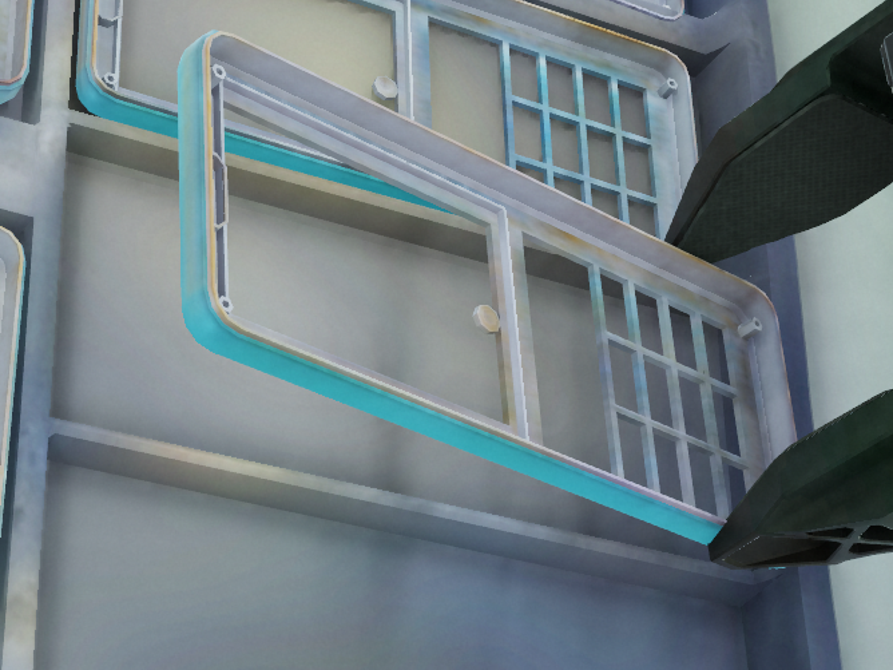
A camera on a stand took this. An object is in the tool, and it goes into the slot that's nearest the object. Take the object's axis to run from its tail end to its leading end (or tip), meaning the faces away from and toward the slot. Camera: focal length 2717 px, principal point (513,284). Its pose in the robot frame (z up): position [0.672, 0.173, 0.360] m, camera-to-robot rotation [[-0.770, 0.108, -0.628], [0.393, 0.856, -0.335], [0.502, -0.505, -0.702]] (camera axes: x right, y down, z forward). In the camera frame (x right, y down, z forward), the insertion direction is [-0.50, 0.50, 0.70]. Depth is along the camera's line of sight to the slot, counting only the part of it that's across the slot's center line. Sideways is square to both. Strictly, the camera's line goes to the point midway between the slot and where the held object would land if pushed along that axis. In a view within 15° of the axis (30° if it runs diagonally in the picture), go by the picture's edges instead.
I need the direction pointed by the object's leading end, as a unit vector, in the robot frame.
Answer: [0.21, -0.08, -0.98]
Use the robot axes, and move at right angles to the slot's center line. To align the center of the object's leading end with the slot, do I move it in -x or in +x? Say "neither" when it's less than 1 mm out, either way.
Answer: -x
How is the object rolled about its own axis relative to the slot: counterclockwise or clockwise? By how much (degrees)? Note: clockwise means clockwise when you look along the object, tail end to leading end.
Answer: Counterclockwise, 1 deg
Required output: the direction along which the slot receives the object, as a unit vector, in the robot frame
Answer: [0.00, 0.00, -1.00]
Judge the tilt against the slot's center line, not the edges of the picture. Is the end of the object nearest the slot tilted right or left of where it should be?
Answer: left
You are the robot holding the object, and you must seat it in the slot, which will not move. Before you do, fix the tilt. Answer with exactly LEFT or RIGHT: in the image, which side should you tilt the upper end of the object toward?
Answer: LEFT
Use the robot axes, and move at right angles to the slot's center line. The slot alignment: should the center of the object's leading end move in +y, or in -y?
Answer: -y
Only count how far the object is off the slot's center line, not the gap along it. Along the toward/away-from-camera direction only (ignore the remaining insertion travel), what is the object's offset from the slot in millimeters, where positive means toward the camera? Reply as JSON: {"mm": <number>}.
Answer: {"mm": 18}
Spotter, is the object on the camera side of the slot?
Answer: Yes
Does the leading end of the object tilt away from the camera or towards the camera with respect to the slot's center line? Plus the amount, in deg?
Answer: Towards, 9 deg
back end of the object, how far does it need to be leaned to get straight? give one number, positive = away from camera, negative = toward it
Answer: -9°
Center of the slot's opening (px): (428,353)
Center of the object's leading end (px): (494,326)
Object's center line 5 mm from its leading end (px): (515,312)
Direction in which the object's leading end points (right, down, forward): [-0.68, 0.45, 0.58]
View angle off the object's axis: 54 deg
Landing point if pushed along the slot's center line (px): (393,426)
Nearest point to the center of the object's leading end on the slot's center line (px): (528,251)
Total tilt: 13 deg
